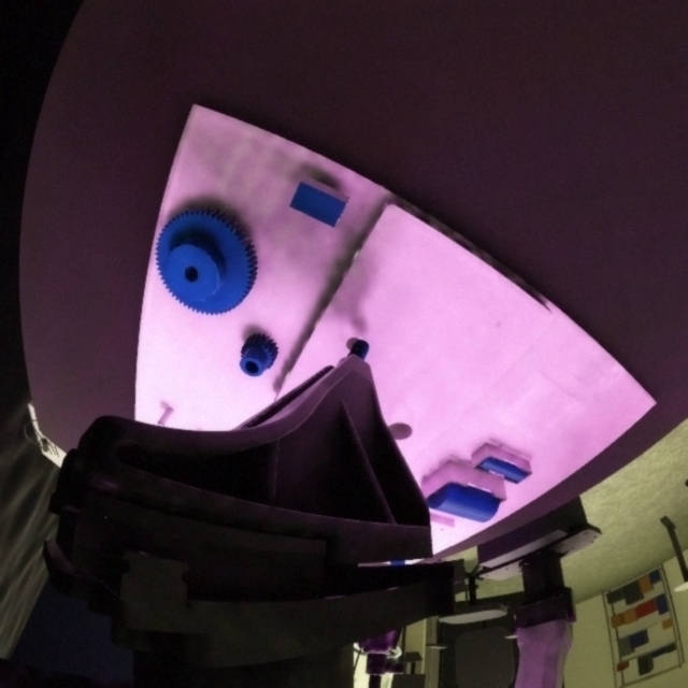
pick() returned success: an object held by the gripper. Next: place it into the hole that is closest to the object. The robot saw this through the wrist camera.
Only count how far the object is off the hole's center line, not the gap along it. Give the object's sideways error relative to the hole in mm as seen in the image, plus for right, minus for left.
+4 mm

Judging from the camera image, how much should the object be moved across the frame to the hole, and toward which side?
4 mm toward the left

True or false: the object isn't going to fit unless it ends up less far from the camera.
False

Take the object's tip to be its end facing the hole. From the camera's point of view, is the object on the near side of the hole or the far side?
The near side.

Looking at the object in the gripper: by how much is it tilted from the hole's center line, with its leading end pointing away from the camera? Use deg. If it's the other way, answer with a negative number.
3
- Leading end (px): (361, 346)
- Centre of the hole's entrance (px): (354, 344)
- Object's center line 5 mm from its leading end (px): (359, 351)
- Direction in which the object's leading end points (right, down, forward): [0.29, -0.49, 0.83]
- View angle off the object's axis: 33°
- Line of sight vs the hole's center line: 35°
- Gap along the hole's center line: 9 mm
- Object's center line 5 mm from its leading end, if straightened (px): (360, 352)
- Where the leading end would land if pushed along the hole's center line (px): (363, 336)
